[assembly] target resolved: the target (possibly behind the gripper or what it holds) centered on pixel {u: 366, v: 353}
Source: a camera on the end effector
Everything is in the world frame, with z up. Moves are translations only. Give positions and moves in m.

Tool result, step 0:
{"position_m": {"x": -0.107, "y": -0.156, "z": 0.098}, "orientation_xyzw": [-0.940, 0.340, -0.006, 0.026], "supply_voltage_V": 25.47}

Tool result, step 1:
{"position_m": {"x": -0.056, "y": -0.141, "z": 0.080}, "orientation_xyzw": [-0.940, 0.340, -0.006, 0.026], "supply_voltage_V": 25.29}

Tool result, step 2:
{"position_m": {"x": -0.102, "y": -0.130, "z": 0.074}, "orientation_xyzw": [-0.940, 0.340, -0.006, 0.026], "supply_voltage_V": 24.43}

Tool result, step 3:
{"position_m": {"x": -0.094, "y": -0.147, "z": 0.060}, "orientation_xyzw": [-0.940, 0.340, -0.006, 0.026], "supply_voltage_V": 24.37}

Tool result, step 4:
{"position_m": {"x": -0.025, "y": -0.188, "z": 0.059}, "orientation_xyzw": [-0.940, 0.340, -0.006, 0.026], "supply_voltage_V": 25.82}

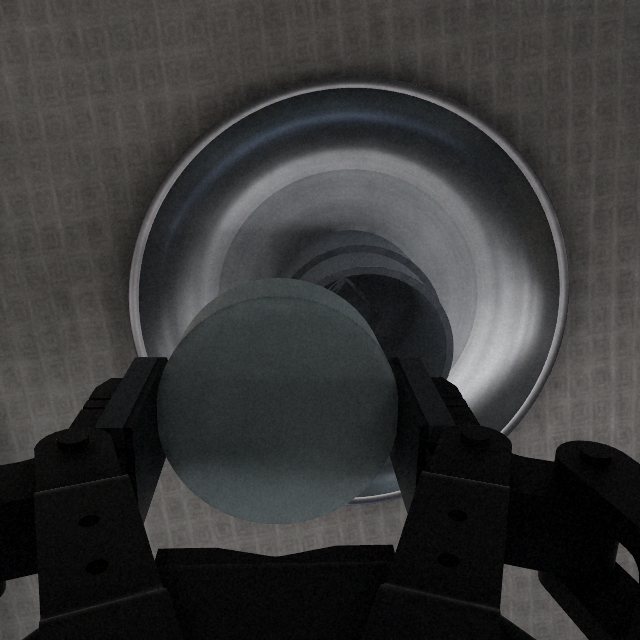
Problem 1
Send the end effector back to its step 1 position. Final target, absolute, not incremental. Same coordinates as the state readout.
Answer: {"x": -0.056, "y": -0.141, "z": 0.080}
